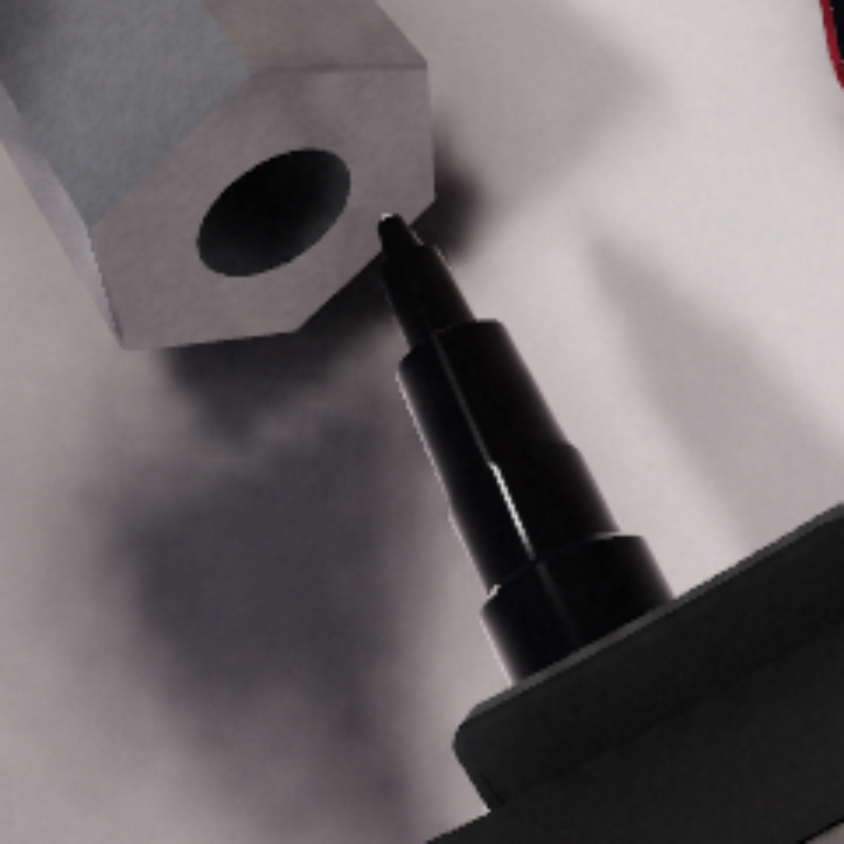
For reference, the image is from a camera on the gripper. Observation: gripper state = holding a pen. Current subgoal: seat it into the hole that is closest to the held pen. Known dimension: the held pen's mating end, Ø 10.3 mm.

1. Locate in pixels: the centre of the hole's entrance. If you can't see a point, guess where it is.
[275, 214]
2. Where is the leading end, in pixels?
[385, 213]
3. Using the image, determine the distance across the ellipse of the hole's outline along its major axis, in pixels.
173 px
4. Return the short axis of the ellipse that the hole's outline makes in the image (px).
99 px
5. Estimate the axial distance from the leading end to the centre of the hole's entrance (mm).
2.9 mm
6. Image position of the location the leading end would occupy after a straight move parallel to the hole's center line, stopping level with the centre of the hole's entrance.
[368, 191]
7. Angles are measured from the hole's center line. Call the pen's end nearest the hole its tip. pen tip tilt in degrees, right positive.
11
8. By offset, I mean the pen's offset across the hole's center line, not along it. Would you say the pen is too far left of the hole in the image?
No
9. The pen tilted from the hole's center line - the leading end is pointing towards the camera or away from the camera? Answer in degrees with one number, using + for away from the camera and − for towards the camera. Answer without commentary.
-2
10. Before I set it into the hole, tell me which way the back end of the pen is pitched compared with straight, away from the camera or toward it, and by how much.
Away from the camera by 2°
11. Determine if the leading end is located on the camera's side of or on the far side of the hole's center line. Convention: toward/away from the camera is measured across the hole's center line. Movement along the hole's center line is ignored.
far side
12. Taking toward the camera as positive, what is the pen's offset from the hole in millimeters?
-5.6 mm
